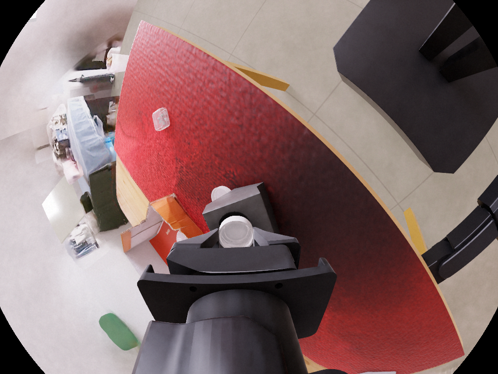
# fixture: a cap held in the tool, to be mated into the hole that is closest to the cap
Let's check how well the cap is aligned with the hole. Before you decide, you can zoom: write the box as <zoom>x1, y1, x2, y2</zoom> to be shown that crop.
<zoom>170, 190, 270, 290</zoom>
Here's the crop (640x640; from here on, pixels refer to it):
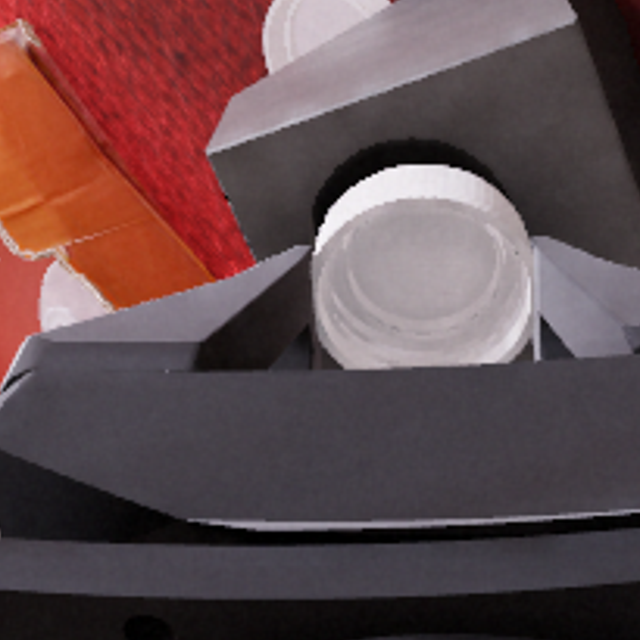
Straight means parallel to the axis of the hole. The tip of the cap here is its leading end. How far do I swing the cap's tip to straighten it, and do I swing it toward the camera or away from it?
6°, away from the camera
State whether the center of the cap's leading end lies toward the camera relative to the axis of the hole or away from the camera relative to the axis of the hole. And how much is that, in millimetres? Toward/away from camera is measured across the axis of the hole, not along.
toward, 2.1 mm
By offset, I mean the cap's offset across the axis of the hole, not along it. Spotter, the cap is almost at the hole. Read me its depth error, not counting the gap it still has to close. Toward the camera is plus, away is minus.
+2.1 mm
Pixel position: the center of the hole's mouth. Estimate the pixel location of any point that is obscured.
[412, 235]
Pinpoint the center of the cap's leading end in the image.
[423, 254]
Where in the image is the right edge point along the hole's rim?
[515, 233]
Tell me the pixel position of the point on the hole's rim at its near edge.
[411, 138]
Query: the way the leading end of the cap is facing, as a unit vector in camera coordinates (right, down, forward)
[-0.07, -0.30, 0.95]
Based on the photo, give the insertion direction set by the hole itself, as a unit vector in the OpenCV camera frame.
[-0.07, -0.19, 0.98]
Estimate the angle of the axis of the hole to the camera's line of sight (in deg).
23 degrees
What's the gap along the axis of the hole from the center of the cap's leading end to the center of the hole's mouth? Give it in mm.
12.8 mm
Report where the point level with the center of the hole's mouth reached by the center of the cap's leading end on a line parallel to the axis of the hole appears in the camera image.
[422, 223]
